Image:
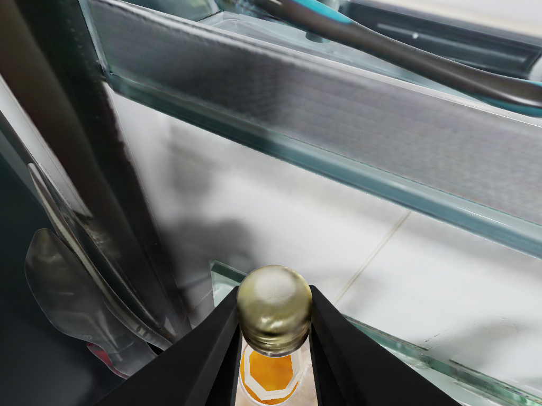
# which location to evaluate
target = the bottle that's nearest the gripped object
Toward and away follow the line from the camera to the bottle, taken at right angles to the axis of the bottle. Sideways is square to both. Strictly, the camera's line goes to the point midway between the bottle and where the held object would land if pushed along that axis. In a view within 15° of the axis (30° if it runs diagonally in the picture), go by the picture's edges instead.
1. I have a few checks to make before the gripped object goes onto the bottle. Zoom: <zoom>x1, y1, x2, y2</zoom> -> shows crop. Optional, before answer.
<zoom>170, 206, 370, 406</zoom>
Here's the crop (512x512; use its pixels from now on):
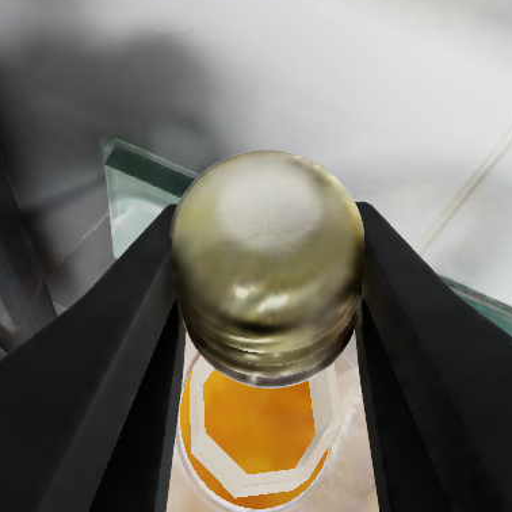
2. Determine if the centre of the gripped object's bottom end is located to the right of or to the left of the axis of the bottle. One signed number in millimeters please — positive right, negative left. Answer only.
-6.3
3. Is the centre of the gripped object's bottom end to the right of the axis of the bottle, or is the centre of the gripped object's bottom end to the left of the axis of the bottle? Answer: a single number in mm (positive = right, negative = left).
-6.3
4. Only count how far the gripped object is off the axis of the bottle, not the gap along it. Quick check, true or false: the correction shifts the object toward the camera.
True
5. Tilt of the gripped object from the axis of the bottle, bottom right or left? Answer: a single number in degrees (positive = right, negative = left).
9
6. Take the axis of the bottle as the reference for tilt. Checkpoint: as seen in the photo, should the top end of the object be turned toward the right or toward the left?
right
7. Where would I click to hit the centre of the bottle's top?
[267, 391]
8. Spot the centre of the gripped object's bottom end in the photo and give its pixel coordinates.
[270, 287]
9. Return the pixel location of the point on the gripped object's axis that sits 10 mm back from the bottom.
[269, 259]
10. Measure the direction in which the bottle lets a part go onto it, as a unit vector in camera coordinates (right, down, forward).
[-0.12, 0.66, 0.74]
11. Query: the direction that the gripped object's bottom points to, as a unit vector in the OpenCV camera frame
[0.01, 0.73, 0.69]
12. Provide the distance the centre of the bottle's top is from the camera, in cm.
11.7 cm
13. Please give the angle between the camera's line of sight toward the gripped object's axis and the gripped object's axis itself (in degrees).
23
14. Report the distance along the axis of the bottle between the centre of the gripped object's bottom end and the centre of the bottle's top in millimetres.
Can't tell exactly from nearly end-on: roughly 0 to 10 mm. A look from the side would help.
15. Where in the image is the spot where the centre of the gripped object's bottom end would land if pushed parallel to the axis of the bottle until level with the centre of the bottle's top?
[266, 296]
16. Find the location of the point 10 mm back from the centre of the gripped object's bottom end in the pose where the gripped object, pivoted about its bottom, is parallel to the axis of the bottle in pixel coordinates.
[278, 265]
